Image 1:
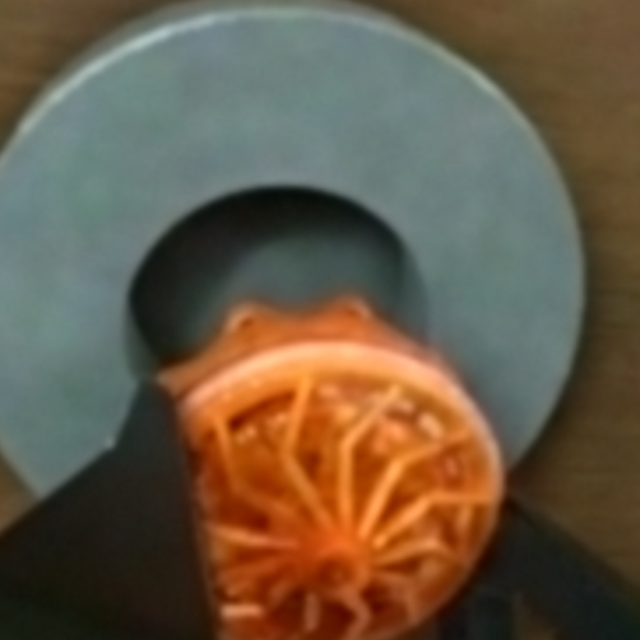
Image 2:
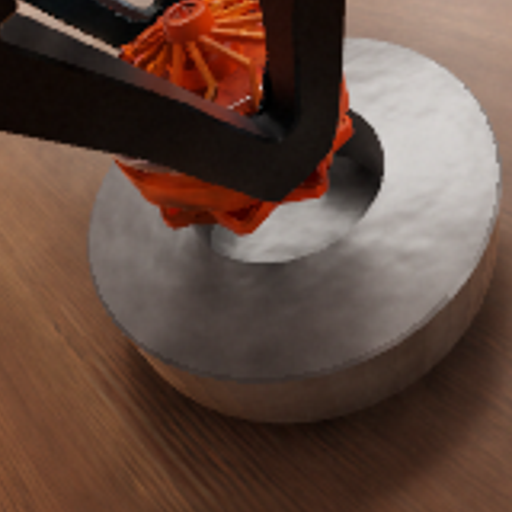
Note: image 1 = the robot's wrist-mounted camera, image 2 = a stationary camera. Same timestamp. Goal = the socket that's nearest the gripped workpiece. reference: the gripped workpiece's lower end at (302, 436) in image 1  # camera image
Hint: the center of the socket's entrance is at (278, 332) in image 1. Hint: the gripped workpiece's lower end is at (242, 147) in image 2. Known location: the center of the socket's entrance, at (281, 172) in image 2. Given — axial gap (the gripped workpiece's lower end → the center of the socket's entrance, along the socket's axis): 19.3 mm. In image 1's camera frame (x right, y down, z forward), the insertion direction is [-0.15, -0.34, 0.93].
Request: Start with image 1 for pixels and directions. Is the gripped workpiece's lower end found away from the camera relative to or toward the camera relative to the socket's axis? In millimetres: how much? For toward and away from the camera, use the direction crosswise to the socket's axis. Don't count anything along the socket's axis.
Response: Away, 9.4 mm

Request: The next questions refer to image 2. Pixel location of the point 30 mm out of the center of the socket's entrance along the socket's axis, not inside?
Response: (245, 82)

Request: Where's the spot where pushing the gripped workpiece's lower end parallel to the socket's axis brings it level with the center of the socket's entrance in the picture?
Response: (265, 201)

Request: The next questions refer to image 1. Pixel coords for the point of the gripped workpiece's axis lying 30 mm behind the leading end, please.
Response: (329, 548)

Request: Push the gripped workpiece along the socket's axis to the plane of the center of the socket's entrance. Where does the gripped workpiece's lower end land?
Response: (288, 379)

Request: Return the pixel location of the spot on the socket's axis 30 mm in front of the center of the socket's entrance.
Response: (298, 421)

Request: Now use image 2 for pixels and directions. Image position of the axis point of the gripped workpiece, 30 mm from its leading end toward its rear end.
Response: (195, 37)

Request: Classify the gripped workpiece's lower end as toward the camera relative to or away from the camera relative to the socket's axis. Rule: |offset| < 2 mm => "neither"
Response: Toward
